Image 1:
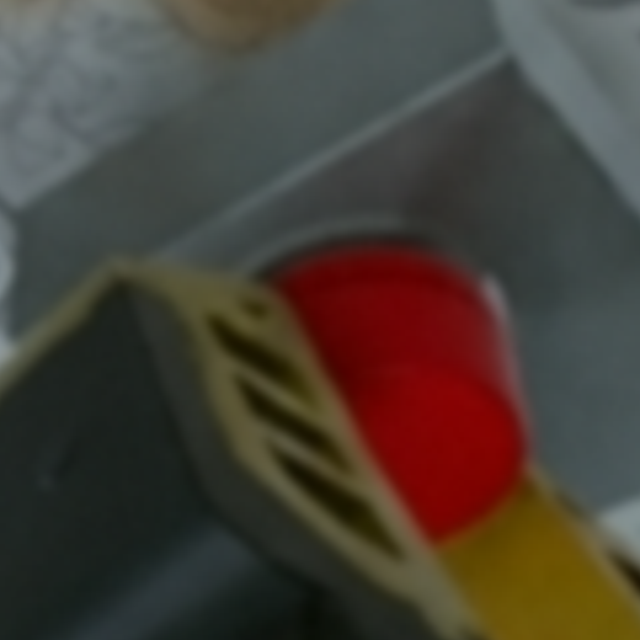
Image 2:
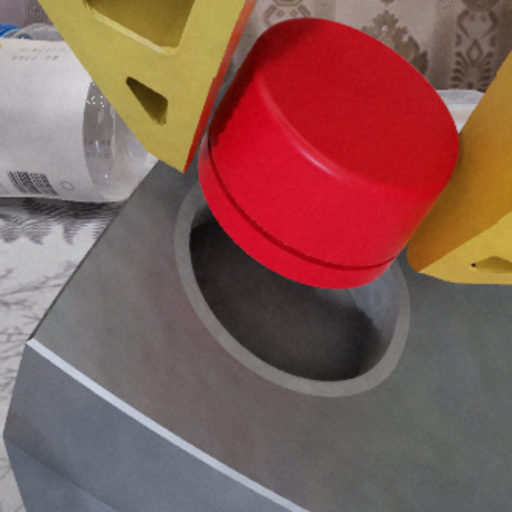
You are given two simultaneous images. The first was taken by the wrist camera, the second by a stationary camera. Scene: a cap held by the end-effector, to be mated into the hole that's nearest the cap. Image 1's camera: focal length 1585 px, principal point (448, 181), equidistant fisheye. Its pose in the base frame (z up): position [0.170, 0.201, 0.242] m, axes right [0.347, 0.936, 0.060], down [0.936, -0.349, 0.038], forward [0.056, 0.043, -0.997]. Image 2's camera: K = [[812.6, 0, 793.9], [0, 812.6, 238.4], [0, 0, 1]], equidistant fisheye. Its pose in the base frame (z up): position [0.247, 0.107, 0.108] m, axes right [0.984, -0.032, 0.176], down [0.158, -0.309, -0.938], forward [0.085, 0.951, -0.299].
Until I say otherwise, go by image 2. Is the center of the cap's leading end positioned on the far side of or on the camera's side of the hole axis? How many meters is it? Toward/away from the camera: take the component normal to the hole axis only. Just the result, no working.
far side, 0.0024 m

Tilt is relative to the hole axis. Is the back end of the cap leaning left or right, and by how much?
Left, 3.5°

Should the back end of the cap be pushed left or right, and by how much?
Right, 3.5°

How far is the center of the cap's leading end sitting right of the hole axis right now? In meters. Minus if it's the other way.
-0.0057
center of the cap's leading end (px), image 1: (365, 354)
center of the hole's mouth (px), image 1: (362, 334)
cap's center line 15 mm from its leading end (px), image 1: (380, 460)
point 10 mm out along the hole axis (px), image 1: (372, 402)
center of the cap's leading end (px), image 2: (302, 193)
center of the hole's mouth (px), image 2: (299, 271)
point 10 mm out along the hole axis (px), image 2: (334, 225)
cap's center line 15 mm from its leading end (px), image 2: (357, 108)
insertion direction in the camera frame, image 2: [-0.76, 0.58, 0.30]
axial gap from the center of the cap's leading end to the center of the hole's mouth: 0.0085 m
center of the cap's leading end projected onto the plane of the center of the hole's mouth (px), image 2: (274, 233)
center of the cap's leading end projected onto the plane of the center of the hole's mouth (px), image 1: (357, 296)
